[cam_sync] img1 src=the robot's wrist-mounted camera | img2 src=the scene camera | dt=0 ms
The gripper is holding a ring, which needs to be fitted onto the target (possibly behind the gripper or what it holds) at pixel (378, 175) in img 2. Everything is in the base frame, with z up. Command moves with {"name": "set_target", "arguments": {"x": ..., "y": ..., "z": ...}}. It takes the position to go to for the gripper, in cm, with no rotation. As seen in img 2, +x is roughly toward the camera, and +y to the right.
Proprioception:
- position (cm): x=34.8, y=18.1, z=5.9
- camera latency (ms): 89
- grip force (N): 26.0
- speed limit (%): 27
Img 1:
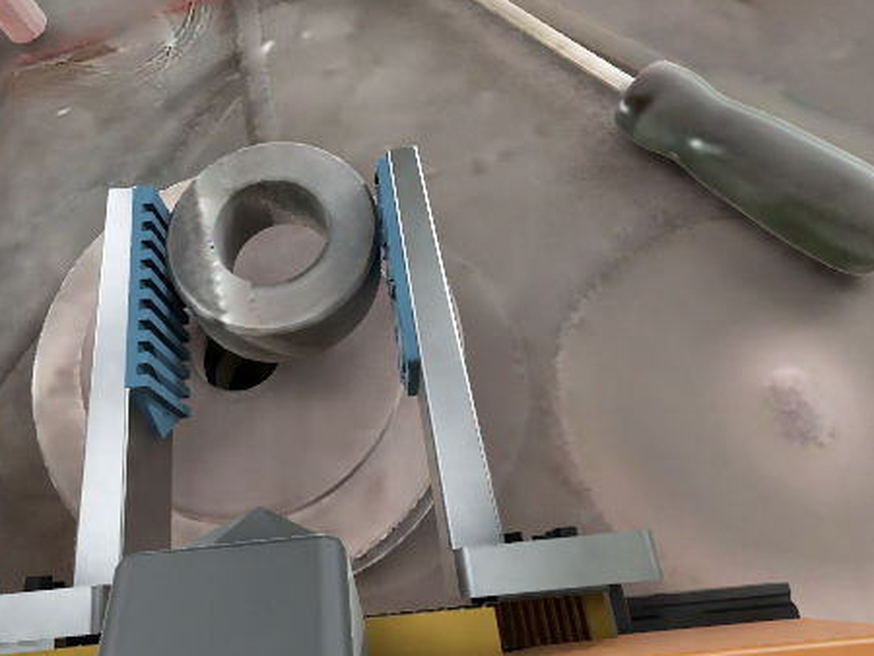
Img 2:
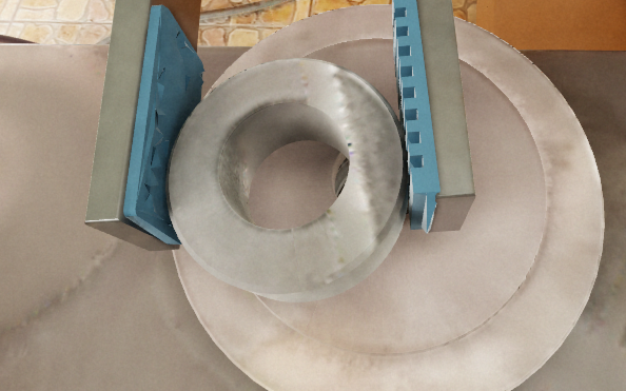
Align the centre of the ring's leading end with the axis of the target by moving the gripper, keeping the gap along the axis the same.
{"name": "set_target", "arguments": {"x": 34.0, "y": 19.7, "z": 5.9}}

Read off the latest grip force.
26.0 N
